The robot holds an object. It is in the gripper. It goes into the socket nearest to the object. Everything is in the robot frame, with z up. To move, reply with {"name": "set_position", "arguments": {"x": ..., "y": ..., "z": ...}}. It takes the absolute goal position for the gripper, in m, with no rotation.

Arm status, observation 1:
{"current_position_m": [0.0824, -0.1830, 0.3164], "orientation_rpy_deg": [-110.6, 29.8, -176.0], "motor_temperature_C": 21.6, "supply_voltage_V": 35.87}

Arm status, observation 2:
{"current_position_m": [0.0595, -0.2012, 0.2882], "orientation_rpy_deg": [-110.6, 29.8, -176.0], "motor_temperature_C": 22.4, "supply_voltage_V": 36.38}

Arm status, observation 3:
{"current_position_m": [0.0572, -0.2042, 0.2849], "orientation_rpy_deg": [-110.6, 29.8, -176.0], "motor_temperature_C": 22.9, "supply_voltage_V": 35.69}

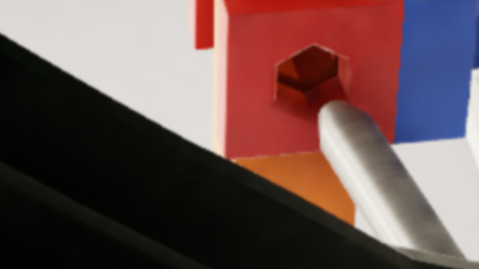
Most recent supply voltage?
35.69 V
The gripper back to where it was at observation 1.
{"name": "set_position", "arguments": {"x": 0.0824, "y": -0.1830, "z": 0.3164}}
